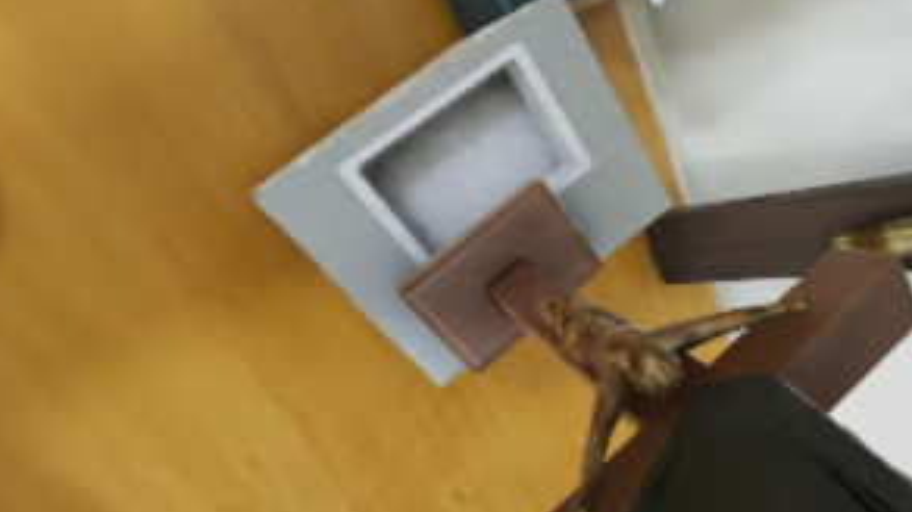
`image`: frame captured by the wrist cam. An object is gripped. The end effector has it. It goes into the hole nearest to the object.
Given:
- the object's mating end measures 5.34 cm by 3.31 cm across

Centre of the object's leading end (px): (498,274)
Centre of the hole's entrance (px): (476,166)
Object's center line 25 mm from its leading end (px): (518,285)
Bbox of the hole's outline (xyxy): [354, 56, 580, 270]
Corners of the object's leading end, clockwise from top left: (392,287), (529,177), (592,262), (469,366)

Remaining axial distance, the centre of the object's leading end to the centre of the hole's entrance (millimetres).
Unclear from nearly end-on: probably 0 to 14 mm. A look from the side would help.
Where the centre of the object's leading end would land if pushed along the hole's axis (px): (496,272)
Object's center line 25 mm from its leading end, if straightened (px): (519,291)

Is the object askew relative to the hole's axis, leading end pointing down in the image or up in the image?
Down

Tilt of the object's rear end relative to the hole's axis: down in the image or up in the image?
Up

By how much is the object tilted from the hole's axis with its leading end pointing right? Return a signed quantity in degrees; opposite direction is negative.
1

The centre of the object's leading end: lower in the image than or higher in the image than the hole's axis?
Lower

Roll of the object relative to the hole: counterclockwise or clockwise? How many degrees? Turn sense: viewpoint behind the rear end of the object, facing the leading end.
Counterclockwise, 2 degrees

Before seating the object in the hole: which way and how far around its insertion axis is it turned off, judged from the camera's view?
counterclockwise 2°
